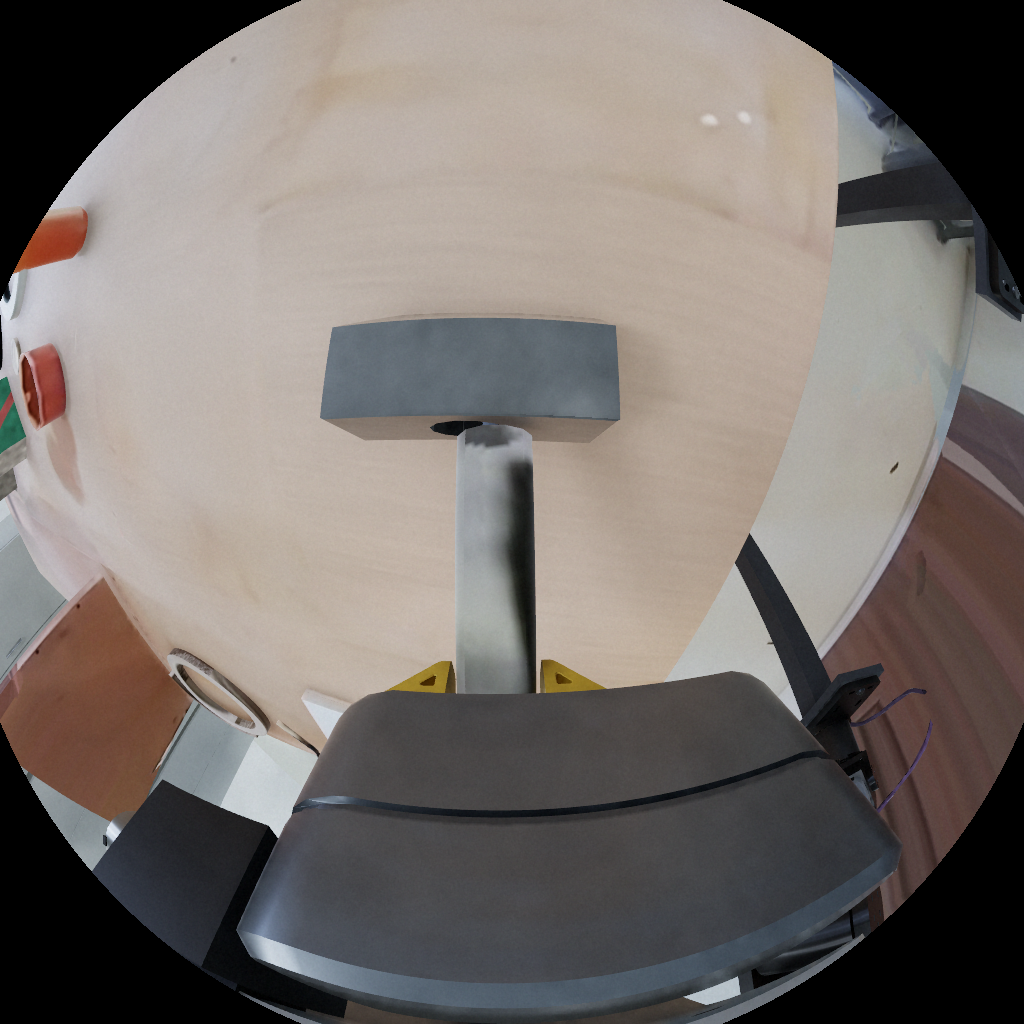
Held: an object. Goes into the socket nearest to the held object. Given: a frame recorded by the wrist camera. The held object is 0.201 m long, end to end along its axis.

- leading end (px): (494, 438)
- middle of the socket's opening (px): (469, 429)
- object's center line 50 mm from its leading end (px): (492, 581)
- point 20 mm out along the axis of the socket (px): (467, 483)
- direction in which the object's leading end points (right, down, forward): [0.00, -0.98, 0.18]
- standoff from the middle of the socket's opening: 4.1 mm
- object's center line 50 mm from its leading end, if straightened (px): (491, 578)
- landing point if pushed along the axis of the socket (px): (495, 427)

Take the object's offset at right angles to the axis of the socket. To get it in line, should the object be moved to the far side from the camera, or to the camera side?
To the far side from the camera, 4.4 mm.

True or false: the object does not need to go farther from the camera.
False

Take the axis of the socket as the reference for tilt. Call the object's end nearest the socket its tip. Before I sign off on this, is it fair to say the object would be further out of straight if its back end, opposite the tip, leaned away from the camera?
No

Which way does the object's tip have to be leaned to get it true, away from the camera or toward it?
Toward

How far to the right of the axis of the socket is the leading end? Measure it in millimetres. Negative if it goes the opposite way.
9.4

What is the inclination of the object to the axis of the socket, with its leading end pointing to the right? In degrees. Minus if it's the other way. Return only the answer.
0

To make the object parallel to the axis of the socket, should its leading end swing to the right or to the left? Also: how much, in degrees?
0°
